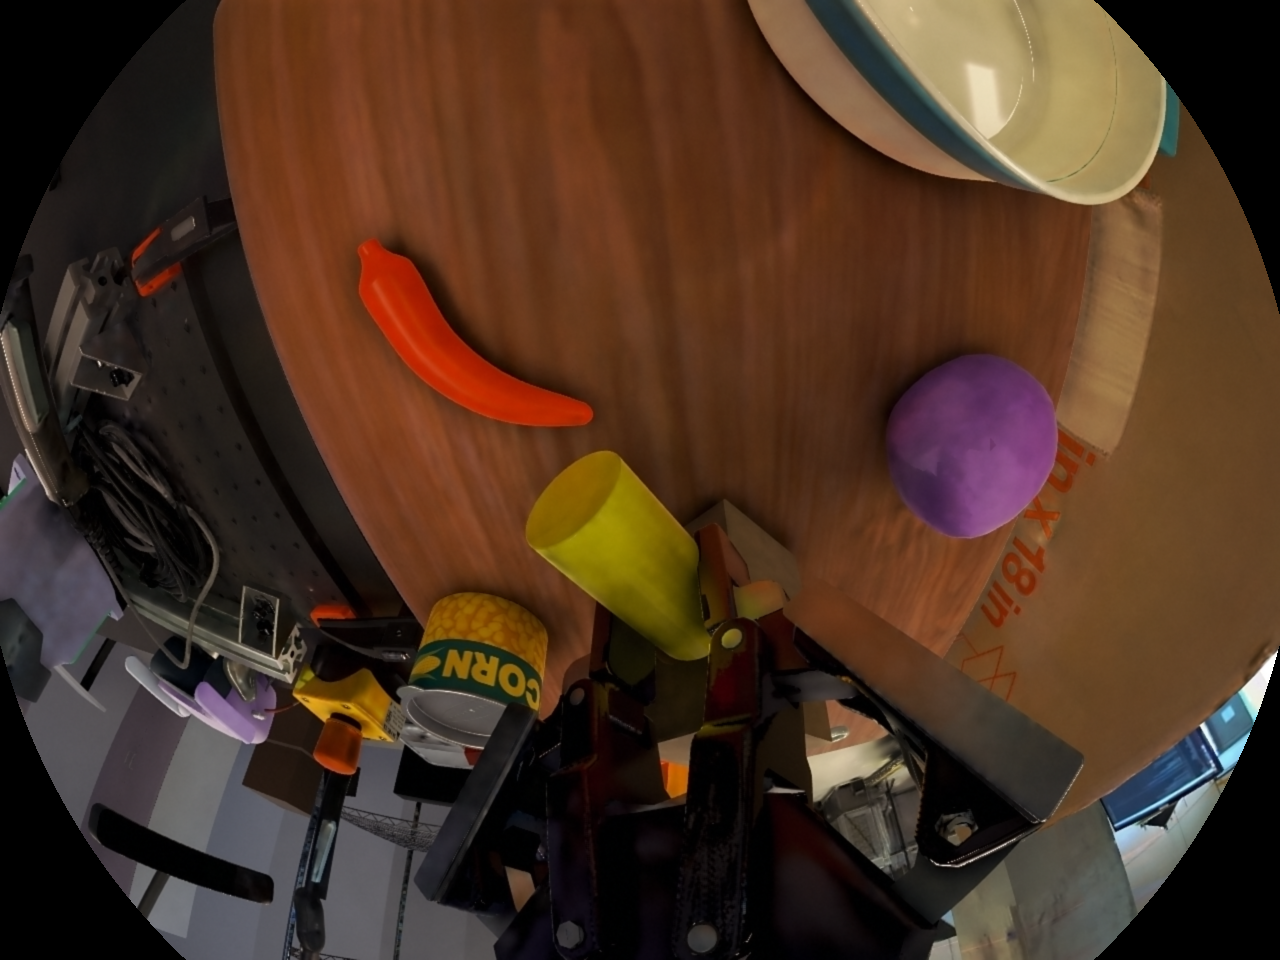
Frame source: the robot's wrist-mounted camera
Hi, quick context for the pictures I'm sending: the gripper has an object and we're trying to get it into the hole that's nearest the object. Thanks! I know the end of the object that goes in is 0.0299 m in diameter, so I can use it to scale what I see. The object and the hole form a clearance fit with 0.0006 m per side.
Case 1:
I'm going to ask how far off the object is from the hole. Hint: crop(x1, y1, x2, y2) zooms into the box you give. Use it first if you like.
crop(540, 380, 970, 810)
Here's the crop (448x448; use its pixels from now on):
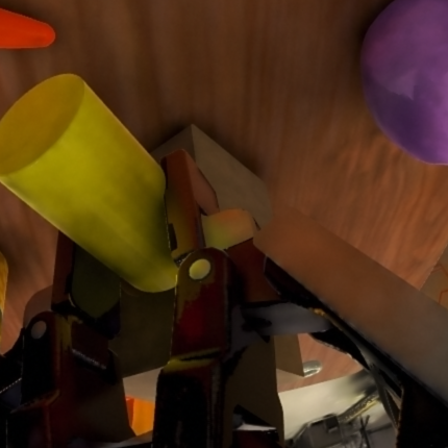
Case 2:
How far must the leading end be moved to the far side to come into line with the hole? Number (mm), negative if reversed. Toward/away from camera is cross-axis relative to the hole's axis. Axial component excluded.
12.1
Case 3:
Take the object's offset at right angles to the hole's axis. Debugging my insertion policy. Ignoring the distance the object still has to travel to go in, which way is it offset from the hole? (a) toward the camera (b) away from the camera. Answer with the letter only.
a
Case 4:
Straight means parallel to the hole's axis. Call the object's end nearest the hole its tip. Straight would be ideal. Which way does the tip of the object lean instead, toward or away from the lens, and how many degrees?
Away from the lens, 9°
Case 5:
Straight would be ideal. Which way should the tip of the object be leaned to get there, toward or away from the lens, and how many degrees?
Toward the lens, 9°
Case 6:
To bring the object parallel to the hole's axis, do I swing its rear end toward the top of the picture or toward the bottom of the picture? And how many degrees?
down, 8°
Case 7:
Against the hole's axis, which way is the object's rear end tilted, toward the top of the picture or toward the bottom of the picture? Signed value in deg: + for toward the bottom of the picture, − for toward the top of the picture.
-8
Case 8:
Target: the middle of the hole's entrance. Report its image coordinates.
(149,251)
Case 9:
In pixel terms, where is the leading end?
(164,247)
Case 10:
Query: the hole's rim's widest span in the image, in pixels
95 px
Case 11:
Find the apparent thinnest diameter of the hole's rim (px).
59 px
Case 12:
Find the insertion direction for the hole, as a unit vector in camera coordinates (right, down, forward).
[0.73, 0.54, 0.41]
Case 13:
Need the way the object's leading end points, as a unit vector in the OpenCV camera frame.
[0.58, 0.64, 0.50]
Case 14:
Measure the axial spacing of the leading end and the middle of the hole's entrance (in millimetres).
5.4 mm
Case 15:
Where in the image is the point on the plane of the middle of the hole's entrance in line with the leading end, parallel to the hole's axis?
(176,253)
